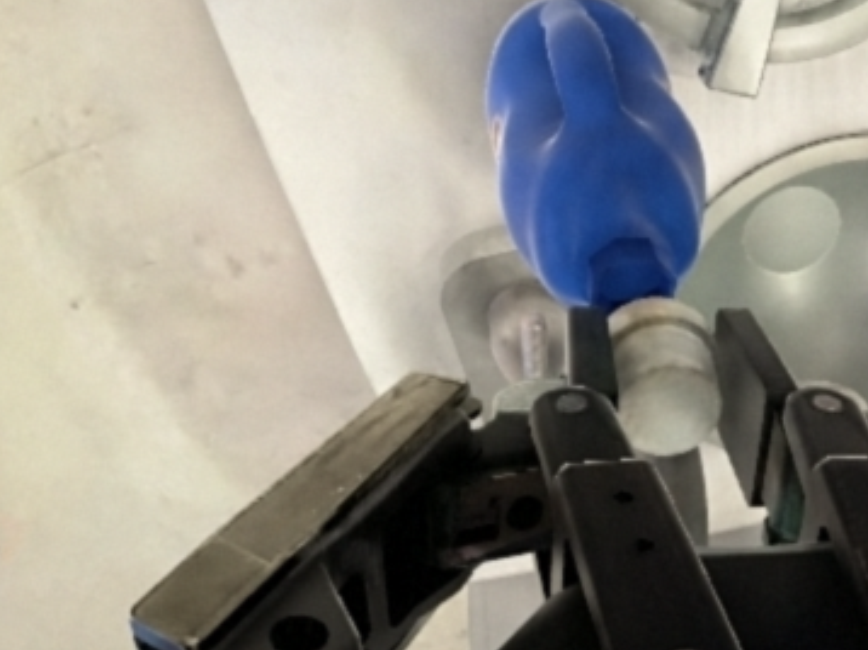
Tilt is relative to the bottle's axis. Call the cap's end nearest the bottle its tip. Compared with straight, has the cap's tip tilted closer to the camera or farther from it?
Farther from the camera.

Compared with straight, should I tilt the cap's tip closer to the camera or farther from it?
Closer to the camera.
